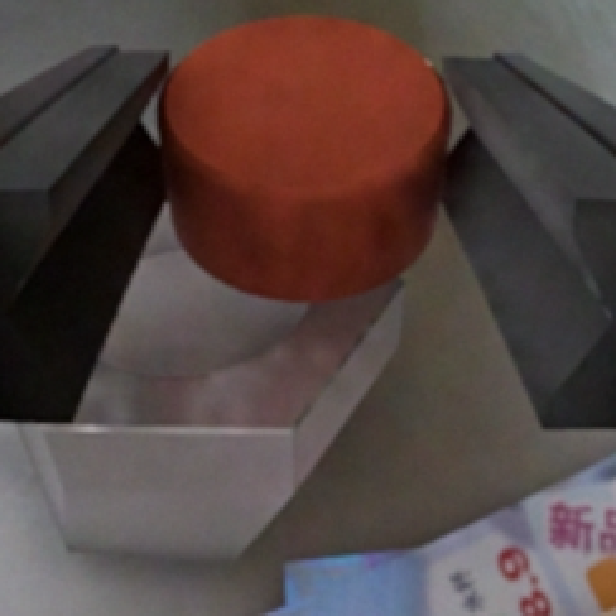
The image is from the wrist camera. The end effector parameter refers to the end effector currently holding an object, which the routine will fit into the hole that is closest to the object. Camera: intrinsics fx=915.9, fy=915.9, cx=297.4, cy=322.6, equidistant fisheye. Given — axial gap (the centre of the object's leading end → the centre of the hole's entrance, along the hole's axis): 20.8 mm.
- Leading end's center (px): [304, 198]
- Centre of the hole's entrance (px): [185, 279]
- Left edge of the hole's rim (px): [58, 288]
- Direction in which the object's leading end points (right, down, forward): [0.00, 0.61, 0.79]
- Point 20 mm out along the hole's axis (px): [174, 183]
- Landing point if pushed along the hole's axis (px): [304, 298]
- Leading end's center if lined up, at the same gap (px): [173, 179]
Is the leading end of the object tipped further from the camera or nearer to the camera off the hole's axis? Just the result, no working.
Further
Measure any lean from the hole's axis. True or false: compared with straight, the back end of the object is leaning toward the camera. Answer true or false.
true
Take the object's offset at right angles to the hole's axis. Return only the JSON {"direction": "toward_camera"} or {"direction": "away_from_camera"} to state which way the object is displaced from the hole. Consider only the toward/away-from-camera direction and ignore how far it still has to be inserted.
{"direction": "toward_camera"}
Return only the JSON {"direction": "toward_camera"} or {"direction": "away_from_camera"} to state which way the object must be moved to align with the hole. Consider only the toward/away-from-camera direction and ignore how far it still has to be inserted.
{"direction": "away_from_camera"}
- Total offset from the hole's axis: 20.6 mm
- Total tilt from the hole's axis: 7°
